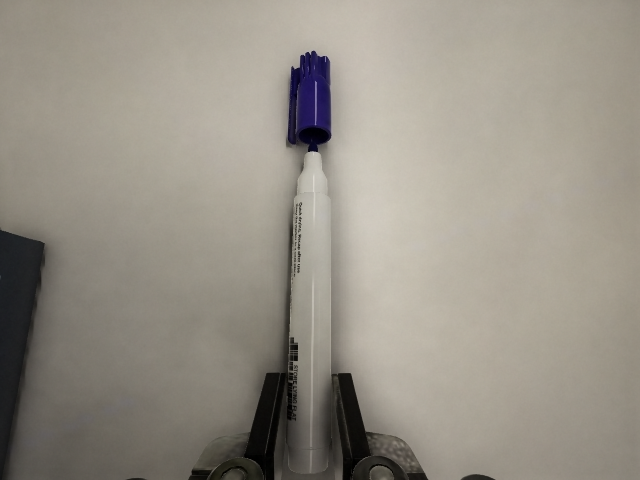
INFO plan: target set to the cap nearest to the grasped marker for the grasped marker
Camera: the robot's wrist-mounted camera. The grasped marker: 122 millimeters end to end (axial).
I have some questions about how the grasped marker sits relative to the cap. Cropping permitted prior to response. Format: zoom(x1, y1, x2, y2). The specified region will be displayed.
zoom(260, 100, 360, 200)
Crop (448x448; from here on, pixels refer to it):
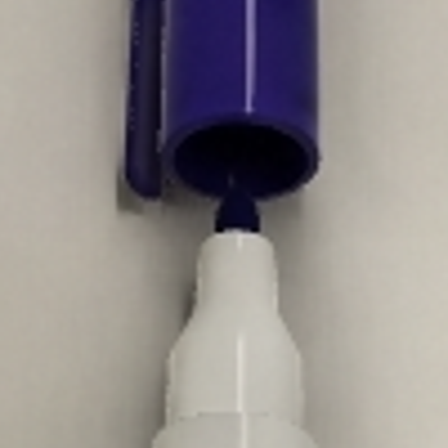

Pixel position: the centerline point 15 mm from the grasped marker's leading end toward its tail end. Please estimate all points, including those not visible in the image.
x=236, y=320

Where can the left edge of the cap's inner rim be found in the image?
x=172, y=161

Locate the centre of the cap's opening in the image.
x=240, y=162

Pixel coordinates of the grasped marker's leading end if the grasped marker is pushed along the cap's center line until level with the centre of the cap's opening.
x=238, y=173

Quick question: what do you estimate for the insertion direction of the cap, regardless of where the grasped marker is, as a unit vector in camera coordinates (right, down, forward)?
[0.00, -0.97, 0.23]

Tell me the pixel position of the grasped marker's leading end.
x=238, y=187

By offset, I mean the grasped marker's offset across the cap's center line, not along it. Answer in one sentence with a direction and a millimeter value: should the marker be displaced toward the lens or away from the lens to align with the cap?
It should be displaced 2 mm toward the lens.

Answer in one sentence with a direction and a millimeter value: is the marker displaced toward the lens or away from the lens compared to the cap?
It is displaced 2 mm away from the lens.

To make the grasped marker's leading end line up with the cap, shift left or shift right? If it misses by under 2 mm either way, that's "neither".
neither

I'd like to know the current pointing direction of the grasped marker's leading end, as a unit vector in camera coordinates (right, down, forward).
[0.01, -0.95, 0.32]

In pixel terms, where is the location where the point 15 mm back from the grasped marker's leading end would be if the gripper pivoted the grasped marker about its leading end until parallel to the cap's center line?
x=237, y=327

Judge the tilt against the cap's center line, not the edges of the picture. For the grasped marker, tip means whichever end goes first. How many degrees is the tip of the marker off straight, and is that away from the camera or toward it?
5°, away from the camera

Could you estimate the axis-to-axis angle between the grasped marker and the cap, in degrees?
5
